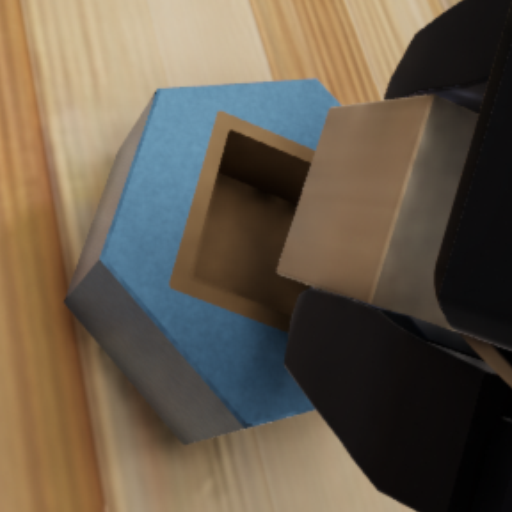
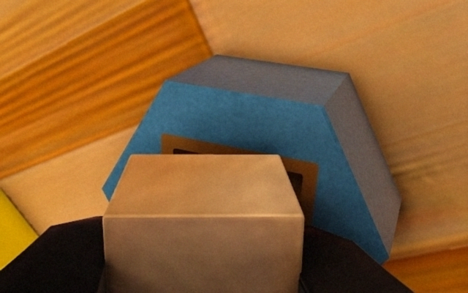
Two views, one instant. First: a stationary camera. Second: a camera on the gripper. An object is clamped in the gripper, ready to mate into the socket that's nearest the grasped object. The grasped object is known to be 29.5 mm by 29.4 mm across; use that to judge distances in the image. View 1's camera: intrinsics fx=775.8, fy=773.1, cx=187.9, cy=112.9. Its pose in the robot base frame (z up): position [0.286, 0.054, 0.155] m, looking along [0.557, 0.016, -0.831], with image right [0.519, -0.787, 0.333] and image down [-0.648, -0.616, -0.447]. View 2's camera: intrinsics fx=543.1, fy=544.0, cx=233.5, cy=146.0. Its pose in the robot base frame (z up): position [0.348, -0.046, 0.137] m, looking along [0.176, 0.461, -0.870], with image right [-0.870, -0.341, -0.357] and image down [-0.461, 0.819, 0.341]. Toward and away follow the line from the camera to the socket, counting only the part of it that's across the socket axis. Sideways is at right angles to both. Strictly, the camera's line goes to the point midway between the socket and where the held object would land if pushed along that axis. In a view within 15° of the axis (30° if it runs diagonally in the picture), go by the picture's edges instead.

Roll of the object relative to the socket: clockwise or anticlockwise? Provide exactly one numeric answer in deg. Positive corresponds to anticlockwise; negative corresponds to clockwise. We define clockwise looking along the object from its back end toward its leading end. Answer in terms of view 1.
3.0
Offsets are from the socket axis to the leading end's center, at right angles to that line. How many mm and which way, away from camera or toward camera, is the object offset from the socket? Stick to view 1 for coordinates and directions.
5 mm away from the camera.
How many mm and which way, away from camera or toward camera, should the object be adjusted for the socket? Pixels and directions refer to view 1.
5 mm toward the camera.
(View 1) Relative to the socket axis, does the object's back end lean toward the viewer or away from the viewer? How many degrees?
14.7° toward
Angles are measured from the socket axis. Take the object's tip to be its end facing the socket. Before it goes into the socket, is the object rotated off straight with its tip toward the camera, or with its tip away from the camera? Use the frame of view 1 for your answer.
It's rotated with its tip away from the camera.
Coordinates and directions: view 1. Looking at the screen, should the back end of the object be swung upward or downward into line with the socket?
upward
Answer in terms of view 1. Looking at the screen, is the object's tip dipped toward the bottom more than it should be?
No
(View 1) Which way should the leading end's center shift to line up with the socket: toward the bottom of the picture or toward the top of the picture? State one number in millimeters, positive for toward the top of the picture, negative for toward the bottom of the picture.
7
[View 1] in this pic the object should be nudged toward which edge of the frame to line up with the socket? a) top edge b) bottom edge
a
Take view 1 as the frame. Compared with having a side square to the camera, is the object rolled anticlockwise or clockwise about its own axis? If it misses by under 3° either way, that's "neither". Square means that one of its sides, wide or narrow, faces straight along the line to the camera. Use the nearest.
Clockwise
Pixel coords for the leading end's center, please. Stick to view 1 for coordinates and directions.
(375, 216)
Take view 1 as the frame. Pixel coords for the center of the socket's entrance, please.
(286, 229)
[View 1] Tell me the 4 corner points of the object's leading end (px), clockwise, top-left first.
(328, 105), (468, 165), (421, 325), (273, 272)
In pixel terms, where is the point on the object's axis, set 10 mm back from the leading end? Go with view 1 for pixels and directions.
(408, 221)
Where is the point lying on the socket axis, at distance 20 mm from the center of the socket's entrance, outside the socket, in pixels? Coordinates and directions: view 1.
(339, 190)
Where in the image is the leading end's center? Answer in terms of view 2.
(205, 222)
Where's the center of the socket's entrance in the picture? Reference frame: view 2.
(232, 221)
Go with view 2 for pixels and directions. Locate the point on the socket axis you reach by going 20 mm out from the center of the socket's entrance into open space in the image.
(197, 266)
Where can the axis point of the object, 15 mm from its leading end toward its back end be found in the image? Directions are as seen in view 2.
(204, 257)
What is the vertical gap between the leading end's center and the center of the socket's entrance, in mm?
17
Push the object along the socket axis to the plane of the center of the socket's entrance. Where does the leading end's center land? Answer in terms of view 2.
(234, 188)
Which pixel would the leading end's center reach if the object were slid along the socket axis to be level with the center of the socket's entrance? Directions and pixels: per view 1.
(327, 246)
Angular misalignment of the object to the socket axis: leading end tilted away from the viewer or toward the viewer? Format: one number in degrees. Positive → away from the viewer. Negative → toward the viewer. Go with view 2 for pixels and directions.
17.6
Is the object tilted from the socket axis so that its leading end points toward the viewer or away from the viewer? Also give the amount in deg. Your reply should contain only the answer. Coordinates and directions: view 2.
17.6° away
